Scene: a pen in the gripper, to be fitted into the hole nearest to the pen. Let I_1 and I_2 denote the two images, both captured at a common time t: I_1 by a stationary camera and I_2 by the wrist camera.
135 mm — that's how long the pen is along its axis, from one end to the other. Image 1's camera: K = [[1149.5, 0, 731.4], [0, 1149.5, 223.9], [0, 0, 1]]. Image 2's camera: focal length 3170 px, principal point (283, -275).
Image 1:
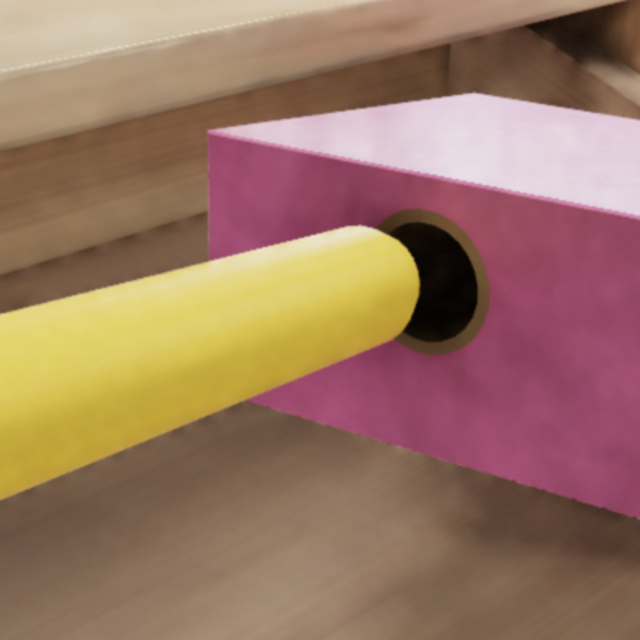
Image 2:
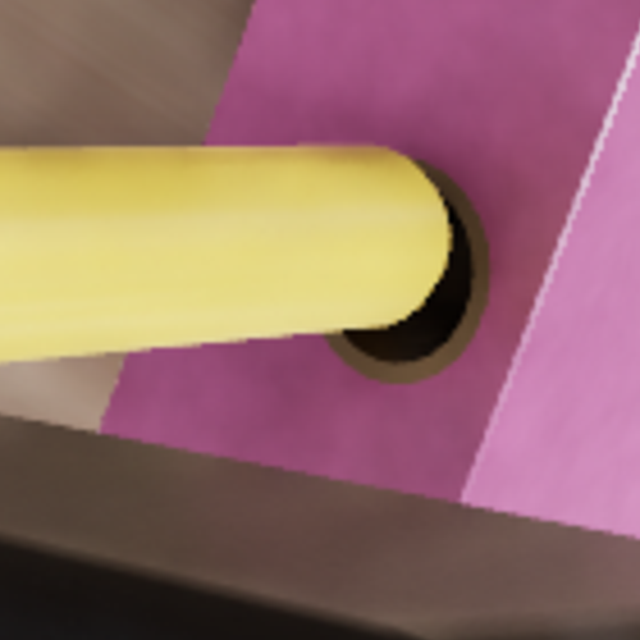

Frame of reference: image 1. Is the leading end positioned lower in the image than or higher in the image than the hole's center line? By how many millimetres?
Higher, 2.3 mm

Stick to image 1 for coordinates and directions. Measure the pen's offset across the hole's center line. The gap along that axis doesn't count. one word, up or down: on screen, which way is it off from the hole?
up

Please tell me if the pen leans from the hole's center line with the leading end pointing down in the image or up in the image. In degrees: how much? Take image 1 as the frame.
Down, 1°

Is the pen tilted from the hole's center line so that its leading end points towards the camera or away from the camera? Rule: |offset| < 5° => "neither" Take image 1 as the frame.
neither

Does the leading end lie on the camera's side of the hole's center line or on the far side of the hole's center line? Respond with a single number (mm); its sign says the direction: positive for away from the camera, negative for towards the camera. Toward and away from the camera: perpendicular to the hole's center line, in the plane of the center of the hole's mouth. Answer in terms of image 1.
+2.8

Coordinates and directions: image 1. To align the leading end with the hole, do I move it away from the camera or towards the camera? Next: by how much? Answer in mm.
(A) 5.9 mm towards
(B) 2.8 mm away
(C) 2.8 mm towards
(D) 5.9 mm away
C
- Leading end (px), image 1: (380, 278)
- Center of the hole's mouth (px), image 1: (424, 283)
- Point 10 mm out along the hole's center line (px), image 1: (371, 303)
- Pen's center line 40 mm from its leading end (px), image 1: (91, 374)
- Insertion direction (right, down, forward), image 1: [0.38, -0.19, 0.91]
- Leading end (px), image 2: (391, 235)
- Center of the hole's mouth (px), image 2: (395, 269)
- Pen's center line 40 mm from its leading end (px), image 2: (88, 255)
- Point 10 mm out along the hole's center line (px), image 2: (327, 273)
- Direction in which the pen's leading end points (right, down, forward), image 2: [0.58, 0.09, 0.81]
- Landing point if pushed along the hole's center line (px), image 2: (417, 234)
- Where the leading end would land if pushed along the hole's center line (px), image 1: (401, 271)
